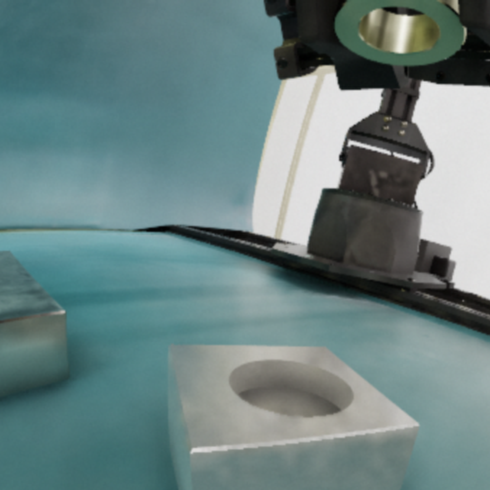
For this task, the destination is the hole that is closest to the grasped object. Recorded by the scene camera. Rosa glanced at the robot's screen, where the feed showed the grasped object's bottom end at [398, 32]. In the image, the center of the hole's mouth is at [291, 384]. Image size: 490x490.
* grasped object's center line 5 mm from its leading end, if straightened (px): [405, 13]
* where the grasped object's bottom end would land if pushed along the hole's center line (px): [309, 400]

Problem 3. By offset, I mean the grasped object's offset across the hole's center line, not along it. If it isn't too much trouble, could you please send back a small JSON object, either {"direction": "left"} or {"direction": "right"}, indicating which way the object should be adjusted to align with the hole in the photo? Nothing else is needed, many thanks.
{"direction": "left"}

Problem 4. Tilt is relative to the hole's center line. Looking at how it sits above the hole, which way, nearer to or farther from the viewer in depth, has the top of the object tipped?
Away from the viewer

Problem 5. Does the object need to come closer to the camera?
No.

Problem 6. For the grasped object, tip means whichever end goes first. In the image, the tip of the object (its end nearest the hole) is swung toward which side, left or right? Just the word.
right
